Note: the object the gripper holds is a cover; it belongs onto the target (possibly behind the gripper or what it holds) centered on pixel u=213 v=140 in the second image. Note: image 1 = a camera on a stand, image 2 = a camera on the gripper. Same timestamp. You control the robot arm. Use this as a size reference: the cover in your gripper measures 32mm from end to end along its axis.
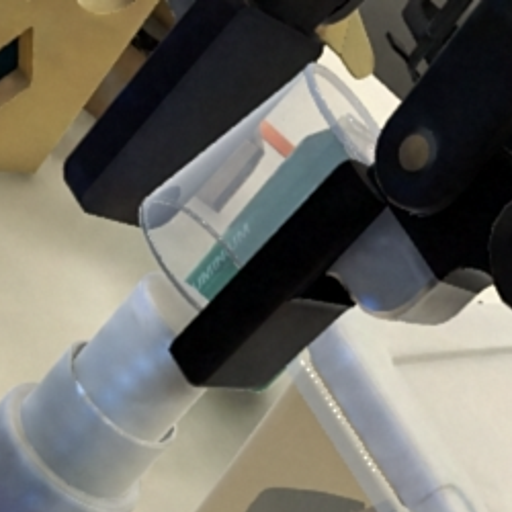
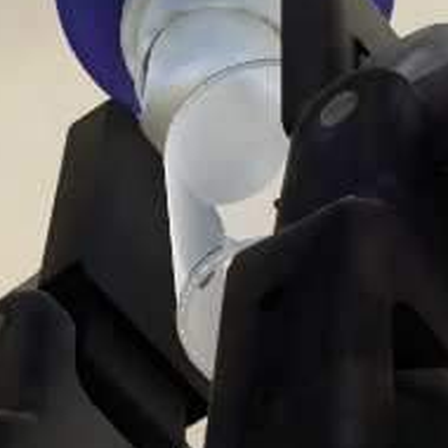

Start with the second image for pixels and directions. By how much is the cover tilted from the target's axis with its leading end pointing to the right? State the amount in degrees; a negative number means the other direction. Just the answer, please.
1

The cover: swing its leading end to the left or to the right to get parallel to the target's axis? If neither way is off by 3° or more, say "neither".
neither

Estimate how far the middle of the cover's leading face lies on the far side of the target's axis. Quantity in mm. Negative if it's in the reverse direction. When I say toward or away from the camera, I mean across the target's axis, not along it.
0.2

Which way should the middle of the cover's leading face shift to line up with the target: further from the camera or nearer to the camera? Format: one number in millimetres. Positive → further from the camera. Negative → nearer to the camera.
-0.2

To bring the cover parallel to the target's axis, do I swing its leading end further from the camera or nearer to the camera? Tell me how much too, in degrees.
further, 4°

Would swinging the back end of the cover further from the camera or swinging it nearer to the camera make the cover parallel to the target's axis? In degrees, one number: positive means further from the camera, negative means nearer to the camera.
-4

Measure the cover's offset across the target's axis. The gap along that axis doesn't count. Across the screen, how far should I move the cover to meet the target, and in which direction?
7.4 mm to the left

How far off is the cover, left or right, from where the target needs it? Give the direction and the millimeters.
7.4 mm right
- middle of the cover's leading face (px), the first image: (203, 271)
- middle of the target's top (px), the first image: (192, 315)
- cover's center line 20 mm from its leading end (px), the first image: (296, 179)
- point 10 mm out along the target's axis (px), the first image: (234, 268)
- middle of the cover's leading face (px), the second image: (277, 157)
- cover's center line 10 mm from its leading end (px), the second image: (276, 204)
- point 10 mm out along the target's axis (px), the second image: (211, 180)
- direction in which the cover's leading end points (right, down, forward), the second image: [0.03, -0.41, 0.91]
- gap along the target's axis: 3.5 mm
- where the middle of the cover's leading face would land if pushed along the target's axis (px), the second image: (277, 144)
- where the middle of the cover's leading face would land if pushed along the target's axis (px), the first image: (189, 287)

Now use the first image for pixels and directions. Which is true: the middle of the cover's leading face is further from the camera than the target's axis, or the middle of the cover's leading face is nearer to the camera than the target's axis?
further

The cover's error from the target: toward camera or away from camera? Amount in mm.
Away from camera, 6.8 mm.

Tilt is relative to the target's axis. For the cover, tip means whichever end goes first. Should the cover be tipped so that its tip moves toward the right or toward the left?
Its tip should move toward the right.
